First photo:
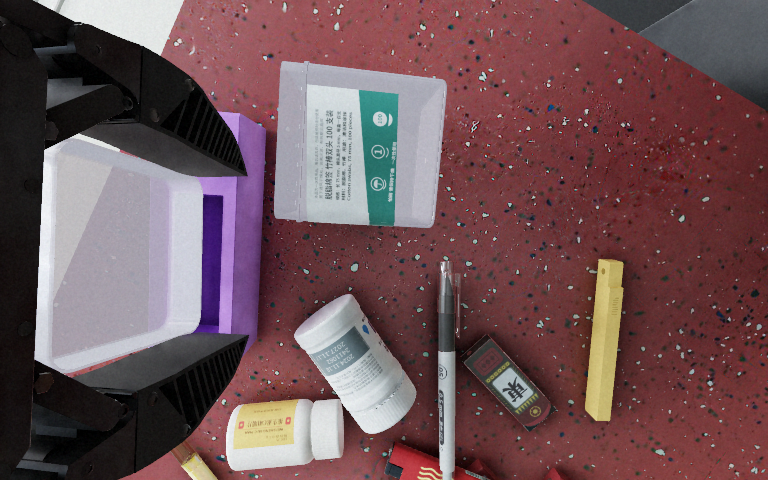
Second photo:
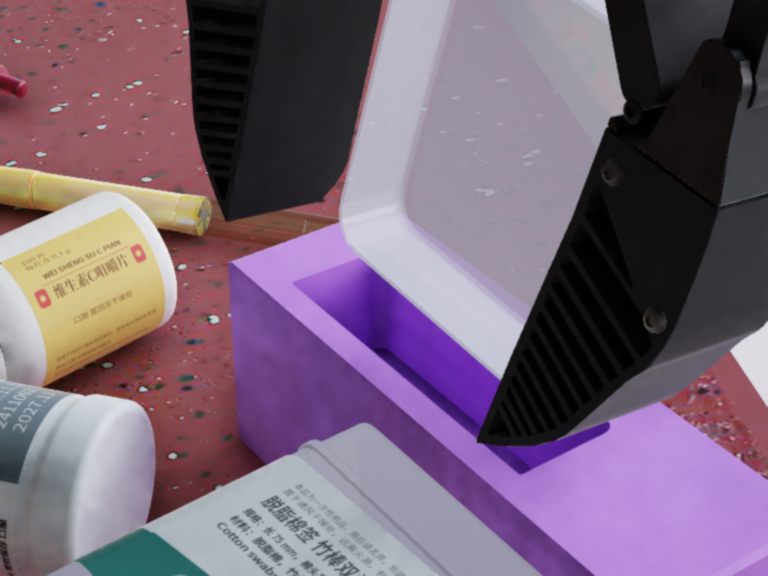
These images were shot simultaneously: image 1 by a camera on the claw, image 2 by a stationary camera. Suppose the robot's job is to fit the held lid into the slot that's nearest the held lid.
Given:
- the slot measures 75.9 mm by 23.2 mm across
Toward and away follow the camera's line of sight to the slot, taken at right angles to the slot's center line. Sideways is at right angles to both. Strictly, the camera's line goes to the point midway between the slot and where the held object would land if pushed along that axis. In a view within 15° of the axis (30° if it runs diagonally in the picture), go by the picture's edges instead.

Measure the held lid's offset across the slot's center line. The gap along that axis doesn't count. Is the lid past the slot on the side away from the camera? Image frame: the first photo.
No
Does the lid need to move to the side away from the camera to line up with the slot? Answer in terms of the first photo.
Yes
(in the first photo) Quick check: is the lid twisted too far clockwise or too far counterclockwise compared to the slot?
counterclockwise
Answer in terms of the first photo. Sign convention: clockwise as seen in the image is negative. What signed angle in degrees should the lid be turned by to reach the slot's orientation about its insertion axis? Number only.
-5
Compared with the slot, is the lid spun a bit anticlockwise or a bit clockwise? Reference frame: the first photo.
anticlockwise
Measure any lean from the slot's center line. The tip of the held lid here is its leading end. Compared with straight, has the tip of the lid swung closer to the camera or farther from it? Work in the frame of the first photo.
closer
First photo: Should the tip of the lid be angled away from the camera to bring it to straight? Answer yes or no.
yes
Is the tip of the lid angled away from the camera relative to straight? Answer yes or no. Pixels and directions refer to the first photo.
no
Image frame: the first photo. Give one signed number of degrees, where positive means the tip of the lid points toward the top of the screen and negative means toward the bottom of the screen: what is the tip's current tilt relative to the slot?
-11
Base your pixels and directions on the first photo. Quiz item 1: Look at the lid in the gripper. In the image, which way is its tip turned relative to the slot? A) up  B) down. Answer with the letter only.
B
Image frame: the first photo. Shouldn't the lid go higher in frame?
No
